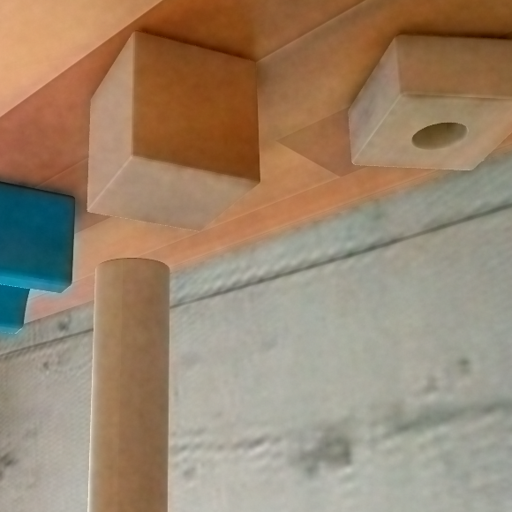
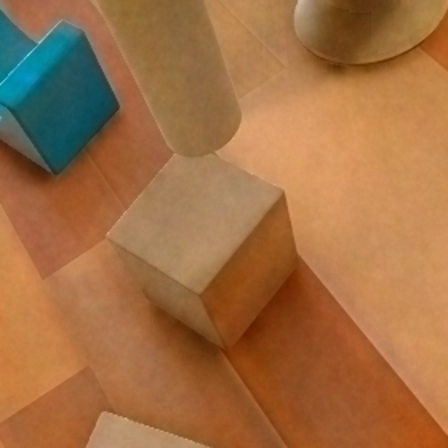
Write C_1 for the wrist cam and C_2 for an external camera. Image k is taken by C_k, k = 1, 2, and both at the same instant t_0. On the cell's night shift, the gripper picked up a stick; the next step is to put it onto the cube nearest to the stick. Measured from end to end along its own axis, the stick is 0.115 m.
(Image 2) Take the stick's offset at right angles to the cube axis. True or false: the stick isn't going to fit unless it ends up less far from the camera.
True
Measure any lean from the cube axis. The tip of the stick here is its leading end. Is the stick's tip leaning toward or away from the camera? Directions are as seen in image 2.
It's leaning toward the camera.
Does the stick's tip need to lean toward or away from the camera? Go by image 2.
It needs to lean away from the camera.
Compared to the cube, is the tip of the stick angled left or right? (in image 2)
Right.
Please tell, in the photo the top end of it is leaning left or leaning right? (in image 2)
left
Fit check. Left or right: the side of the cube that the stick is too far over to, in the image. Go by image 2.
Right
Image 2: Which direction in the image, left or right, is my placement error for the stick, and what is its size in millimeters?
Right, 8.5 mm
